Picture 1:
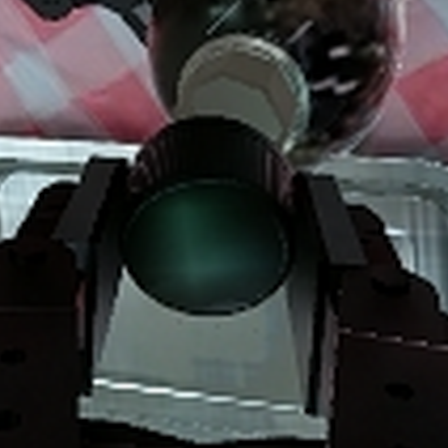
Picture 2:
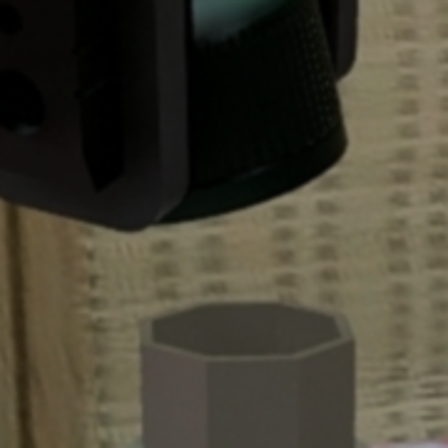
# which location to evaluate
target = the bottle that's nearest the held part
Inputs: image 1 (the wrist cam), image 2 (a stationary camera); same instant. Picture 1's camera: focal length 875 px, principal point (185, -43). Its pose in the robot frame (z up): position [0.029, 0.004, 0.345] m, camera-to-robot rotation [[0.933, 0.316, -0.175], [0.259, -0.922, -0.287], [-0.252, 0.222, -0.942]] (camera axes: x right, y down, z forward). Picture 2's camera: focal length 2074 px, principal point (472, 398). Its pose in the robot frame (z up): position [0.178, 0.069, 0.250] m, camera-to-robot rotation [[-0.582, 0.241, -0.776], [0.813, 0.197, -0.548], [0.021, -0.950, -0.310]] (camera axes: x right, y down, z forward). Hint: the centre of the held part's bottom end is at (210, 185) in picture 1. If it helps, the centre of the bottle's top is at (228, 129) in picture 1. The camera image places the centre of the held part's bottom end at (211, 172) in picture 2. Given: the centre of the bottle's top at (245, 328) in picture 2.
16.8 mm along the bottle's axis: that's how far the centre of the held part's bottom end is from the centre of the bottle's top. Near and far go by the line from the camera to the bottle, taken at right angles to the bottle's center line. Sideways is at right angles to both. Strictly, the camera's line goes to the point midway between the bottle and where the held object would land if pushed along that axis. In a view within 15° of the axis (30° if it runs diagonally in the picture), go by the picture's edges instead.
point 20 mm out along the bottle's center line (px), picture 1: (204, 175)
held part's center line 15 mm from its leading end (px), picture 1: (207, 242)
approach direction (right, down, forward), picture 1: [0.25, -0.22, 0.94]
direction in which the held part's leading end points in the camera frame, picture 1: [0.06, -0.37, 0.93]
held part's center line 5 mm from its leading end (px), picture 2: (200, 128)
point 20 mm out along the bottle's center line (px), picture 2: (242, 145)
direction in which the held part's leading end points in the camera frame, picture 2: [0.19, 0.89, 0.42]
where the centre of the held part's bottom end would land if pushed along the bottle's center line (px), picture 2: (214, 325)
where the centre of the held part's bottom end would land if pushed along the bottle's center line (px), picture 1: (229, 146)
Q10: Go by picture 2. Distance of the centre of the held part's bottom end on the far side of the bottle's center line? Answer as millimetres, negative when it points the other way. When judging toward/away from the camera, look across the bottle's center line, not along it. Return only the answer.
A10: 1
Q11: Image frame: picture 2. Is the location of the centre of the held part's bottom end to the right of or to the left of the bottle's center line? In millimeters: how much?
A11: left, 3 mm
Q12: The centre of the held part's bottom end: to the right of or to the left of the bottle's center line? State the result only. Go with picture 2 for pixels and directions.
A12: left
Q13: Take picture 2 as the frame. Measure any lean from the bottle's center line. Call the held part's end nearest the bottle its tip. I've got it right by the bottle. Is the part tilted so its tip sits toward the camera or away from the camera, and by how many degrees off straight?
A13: Tip away from the camera, 6°
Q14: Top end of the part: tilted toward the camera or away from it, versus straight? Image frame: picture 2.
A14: Toward
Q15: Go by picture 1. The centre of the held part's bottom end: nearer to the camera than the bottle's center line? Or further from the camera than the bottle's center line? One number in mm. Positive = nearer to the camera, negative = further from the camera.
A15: -3
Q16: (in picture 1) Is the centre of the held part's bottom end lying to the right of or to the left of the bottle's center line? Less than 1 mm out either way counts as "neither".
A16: right
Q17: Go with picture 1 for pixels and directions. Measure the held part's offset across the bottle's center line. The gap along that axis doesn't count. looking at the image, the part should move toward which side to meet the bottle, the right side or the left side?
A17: the left side
